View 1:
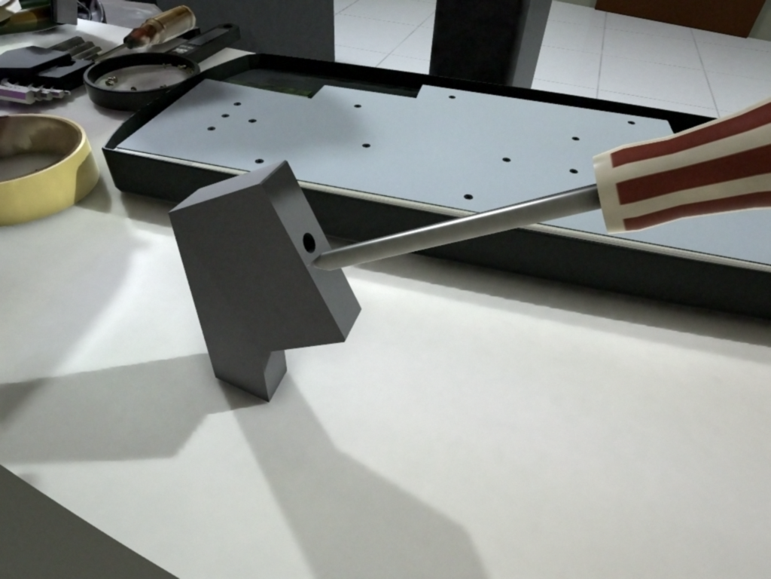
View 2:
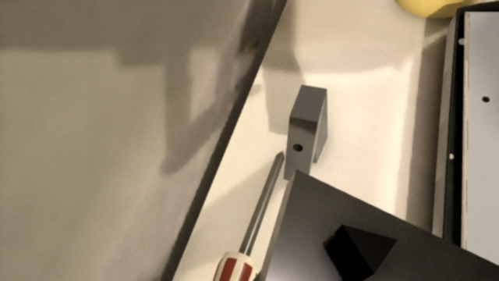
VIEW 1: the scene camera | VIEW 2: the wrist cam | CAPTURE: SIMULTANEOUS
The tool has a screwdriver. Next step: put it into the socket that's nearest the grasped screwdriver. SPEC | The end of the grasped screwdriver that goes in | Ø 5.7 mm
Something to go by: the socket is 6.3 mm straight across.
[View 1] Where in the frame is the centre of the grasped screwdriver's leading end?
(307,265)
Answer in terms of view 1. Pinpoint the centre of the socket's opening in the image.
(309,243)
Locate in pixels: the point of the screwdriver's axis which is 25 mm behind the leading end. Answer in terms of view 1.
(383,247)
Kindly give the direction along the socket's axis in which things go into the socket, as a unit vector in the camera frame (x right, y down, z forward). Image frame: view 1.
[-0.89, 0.15, 0.44]
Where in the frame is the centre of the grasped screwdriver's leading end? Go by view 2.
(282,150)
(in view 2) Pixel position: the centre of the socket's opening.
(297,147)
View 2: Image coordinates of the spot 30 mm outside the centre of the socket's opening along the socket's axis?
(286,183)
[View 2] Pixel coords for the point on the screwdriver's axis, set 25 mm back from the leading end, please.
(272,178)
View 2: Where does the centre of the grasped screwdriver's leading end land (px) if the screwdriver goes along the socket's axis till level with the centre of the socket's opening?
(283,148)
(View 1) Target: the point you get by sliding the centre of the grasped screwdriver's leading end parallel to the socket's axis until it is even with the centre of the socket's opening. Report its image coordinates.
(301,266)
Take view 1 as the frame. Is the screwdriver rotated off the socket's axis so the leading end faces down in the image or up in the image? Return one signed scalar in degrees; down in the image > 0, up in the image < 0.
1
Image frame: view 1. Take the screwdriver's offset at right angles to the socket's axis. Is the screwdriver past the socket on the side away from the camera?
No
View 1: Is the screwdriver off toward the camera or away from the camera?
toward the camera
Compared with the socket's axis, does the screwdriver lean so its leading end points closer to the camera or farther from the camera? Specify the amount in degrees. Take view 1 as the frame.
1° farther
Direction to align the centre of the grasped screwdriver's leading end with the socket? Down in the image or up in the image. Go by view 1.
up
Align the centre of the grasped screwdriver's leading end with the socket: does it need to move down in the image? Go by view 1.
no
